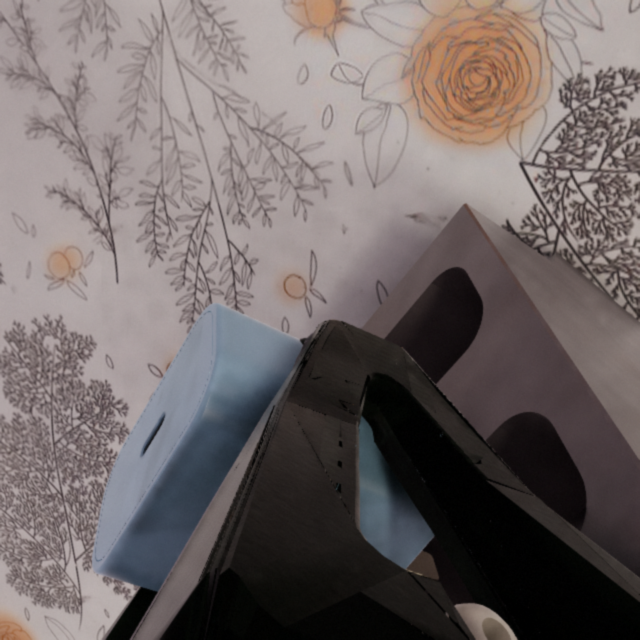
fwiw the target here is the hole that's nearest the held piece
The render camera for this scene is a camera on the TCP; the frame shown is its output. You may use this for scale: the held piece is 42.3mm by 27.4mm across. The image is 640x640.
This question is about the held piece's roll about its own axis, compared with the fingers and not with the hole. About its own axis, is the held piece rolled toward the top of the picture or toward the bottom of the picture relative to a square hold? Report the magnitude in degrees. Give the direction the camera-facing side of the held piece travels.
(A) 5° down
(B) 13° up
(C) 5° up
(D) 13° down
C

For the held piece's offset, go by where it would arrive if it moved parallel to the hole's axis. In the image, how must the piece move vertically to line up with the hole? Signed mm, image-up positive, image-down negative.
+3.0 mm

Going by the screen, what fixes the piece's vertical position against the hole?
Bring it higher

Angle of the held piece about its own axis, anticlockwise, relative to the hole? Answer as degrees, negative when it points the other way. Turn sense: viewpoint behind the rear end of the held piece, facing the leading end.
1

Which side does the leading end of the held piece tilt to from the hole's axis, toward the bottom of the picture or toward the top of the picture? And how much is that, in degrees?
Up, 4°

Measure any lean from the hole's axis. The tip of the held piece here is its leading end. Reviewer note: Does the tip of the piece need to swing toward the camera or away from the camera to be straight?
The tip needs to swing 2° away from the camera.

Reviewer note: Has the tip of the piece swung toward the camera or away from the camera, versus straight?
The tip has swung 2° toward the camera.
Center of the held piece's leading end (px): (454, 546)
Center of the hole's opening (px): (474, 536)
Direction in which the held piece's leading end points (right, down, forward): [0.85, 0.40, 0.35]
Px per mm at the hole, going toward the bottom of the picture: 5.7
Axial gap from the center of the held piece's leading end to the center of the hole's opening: 3.1 mm
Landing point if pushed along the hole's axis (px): (467, 552)
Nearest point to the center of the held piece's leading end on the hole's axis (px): (461, 530)
